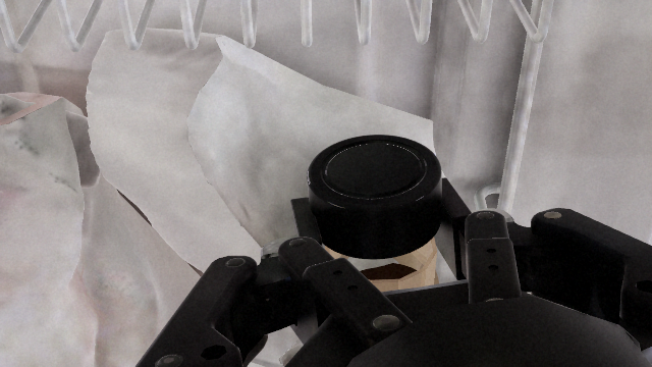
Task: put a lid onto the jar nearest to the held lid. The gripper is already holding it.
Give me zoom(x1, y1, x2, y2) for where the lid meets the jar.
zoom(260, 147, 480, 367)
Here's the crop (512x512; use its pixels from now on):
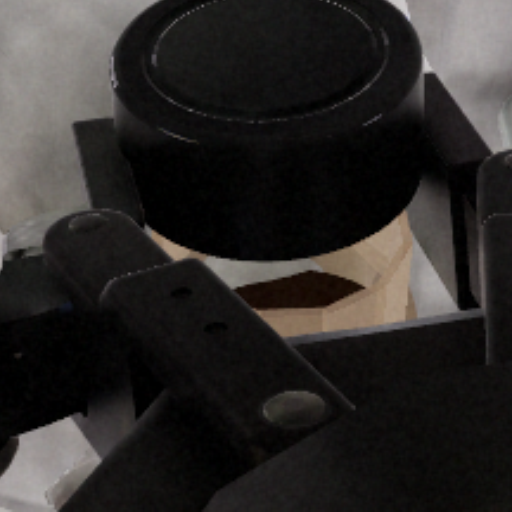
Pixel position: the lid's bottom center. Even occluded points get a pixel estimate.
(270, 165)
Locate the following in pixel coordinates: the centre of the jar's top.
(281, 223)
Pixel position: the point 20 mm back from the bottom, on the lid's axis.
(264, 50)
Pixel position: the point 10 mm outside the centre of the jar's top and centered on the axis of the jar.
(283, 170)
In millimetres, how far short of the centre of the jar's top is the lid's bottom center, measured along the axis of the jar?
5 mm
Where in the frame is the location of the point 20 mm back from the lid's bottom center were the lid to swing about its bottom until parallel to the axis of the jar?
(275, 54)
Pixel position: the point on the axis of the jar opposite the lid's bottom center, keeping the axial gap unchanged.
(282, 196)
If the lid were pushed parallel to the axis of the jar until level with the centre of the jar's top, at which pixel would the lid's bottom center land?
(269, 192)
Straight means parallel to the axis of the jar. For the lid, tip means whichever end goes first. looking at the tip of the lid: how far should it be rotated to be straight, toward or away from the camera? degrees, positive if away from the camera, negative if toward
+3°
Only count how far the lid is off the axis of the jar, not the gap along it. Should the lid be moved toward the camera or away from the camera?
toward the camera
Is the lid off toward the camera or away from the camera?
away from the camera
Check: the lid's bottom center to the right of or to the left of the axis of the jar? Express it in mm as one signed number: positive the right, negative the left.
-2
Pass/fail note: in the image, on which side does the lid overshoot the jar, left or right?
Left
